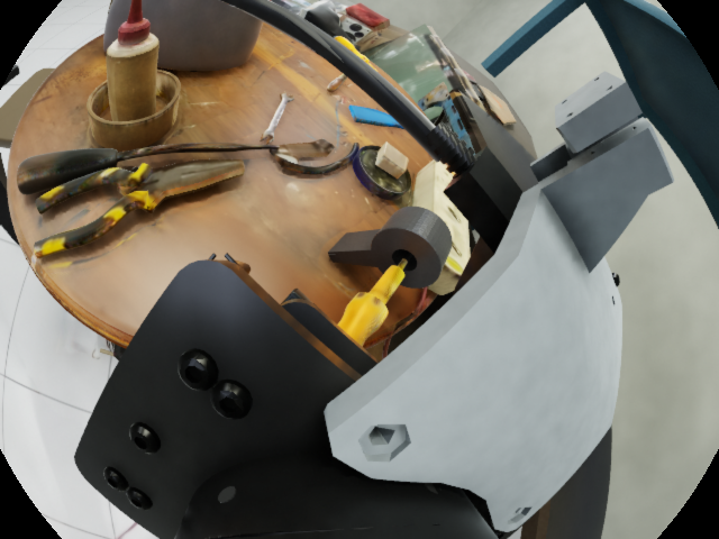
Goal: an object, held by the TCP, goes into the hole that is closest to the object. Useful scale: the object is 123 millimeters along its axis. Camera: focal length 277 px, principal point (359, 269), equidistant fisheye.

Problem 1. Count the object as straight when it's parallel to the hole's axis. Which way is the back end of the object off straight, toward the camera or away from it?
Away from the camera, by 4°.
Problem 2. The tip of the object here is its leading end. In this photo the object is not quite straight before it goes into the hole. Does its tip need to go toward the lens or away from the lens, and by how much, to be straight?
Away from the lens, 4°
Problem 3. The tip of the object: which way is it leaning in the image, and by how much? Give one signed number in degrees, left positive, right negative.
-3°
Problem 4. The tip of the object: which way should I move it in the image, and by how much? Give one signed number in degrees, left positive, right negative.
3°
